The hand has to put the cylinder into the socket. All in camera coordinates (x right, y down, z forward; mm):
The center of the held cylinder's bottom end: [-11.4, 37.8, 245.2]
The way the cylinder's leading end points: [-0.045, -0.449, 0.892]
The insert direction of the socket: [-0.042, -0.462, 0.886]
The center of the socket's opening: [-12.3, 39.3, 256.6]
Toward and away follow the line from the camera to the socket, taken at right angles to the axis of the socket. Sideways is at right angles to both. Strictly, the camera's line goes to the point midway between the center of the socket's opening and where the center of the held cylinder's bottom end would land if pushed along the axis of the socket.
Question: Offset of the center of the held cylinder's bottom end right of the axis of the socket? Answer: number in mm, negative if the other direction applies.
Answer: 0

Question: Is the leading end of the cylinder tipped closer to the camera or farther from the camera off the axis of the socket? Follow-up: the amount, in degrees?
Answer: Farther, 1°

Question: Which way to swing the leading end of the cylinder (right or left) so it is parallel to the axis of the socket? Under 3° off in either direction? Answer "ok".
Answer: ok

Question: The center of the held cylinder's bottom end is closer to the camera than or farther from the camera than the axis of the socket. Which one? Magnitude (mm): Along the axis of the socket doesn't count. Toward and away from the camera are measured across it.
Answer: Closer, 7 mm
